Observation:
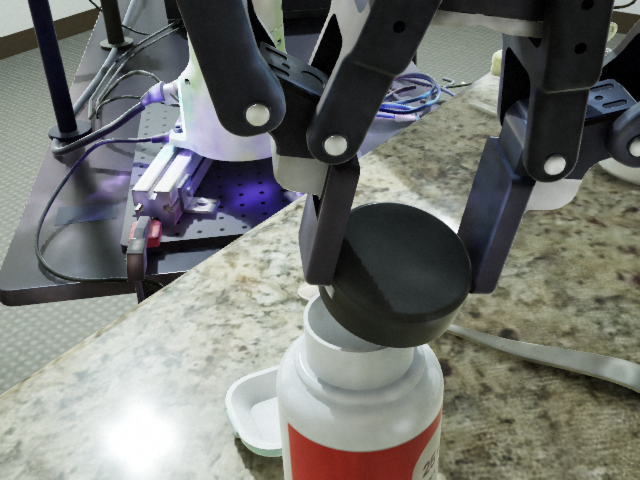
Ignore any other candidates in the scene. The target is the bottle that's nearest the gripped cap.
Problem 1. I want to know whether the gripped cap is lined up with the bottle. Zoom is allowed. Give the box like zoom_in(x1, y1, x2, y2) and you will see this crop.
zoom_in(260, 210, 520, 470)
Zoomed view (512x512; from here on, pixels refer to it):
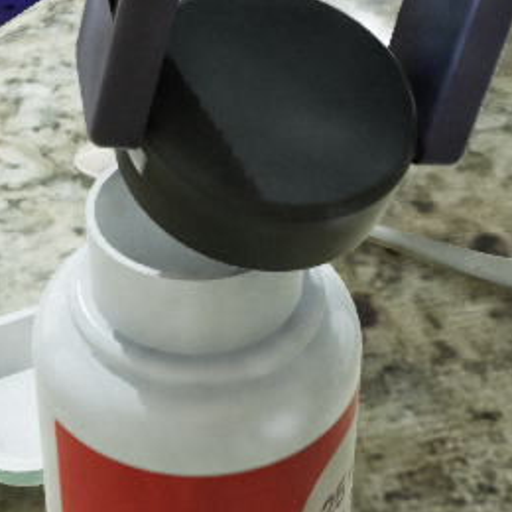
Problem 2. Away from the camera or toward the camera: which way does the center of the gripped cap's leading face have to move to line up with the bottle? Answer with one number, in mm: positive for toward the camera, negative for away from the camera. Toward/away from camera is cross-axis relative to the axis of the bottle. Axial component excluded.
1.0
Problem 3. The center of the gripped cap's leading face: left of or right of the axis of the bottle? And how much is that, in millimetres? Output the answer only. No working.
right, 8.1 mm
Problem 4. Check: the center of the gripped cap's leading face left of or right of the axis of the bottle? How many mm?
right, 8.1 mm
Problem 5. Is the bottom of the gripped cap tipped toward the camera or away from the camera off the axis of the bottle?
away
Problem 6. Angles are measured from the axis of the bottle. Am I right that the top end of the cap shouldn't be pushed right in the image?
Yes
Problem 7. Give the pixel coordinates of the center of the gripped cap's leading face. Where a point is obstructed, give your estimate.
(251, 151)
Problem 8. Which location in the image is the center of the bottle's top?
(194, 206)
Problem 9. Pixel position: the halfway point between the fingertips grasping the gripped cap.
(260, 117)
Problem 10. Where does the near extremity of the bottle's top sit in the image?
(191, 281)
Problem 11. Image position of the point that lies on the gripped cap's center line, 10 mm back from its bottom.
(269, 108)
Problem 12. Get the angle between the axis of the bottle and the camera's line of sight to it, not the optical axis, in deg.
51°
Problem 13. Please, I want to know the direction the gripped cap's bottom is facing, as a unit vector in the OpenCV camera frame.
[-0.17, 0.63, 0.75]
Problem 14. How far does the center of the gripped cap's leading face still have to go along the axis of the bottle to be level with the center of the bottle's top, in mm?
9.3 mm
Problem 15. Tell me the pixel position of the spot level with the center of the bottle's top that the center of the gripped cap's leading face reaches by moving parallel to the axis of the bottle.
(250, 203)
